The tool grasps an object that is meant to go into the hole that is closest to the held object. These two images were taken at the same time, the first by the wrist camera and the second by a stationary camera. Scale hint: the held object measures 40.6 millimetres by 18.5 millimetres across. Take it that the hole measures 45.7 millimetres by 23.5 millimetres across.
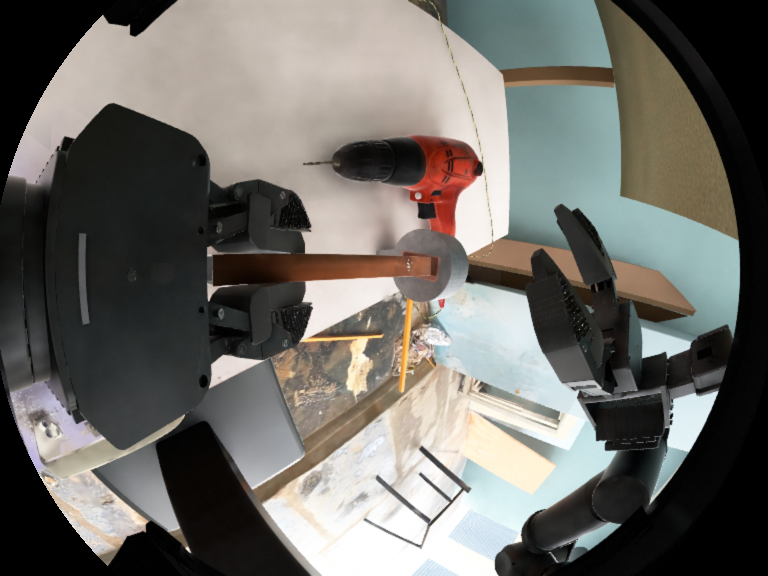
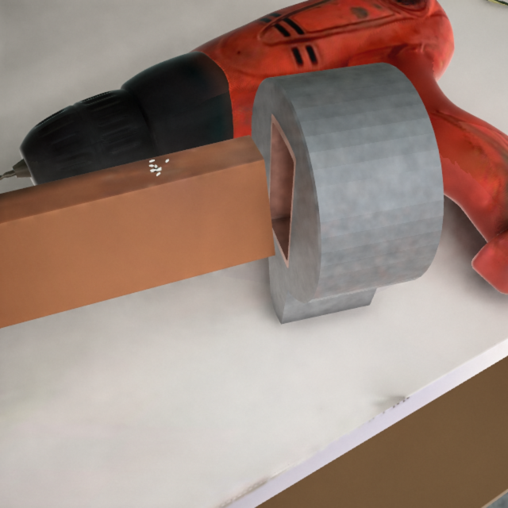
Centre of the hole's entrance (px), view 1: [419, 265]
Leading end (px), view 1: [415, 265]
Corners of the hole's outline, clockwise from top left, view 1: [403, 251], [438, 258], [435, 280], [400, 272]
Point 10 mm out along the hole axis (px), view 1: [413, 265]
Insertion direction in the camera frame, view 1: [0.67, -0.06, 0.74]
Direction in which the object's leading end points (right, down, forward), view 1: [0.73, -0.06, 0.68]
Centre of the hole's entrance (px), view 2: [280, 193]
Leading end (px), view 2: [262, 196]
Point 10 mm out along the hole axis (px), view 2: [252, 198]
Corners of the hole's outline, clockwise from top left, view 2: [272, 119], [294, 160], [287, 262], [269, 219]
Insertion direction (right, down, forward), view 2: [0.96, -0.19, 0.19]
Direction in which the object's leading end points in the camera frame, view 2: [0.96, -0.25, 0.14]
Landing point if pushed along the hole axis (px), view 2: [280, 193]
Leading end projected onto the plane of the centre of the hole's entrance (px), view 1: [419, 265]

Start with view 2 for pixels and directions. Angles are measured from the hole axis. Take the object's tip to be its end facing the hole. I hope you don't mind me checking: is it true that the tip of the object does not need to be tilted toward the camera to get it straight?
Yes

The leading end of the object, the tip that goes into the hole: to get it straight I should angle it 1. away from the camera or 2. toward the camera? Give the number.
1

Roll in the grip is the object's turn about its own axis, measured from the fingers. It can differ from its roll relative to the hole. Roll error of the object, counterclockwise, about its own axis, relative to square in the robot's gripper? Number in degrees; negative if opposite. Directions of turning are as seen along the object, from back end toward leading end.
-2

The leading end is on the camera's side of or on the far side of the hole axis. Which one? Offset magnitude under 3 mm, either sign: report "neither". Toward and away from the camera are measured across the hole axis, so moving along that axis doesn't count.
neither

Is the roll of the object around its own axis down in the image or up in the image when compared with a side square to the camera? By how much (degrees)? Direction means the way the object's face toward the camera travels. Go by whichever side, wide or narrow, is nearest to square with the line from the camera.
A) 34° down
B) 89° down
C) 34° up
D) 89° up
A

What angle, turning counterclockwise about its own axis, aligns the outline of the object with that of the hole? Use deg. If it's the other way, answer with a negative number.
-8

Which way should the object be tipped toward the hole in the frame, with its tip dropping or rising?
dropping

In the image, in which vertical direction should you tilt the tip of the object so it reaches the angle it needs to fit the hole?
Down

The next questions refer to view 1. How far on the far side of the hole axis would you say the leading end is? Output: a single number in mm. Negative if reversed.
0.0
